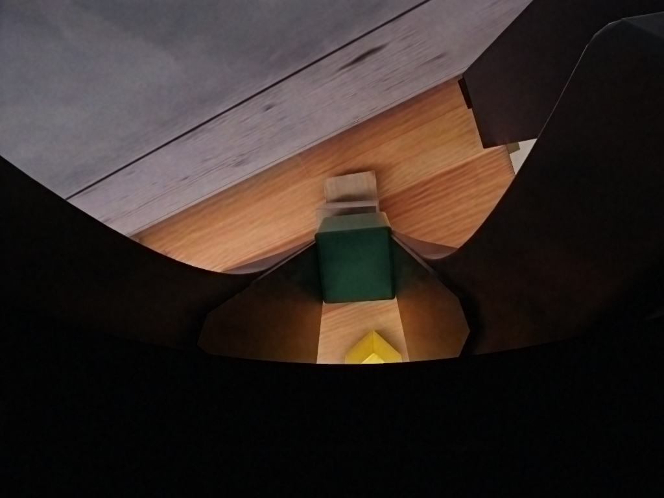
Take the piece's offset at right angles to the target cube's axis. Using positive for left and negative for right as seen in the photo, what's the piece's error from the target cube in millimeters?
-4.6 mm

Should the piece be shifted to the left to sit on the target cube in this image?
Yes

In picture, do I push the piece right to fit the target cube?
No

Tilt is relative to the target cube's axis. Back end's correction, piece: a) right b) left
b

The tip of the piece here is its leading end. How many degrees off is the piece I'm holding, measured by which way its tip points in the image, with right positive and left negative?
-1.6°

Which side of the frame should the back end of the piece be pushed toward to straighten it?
Left

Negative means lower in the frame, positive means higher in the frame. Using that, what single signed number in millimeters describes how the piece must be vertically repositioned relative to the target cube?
+2.0 mm

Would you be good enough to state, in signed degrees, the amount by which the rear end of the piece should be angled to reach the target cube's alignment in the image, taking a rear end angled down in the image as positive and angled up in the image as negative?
-4.9°

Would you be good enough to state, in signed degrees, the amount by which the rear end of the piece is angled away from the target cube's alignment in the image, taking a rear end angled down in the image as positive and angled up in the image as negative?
+4.9°

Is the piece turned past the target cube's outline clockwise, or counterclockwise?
counterclockwise
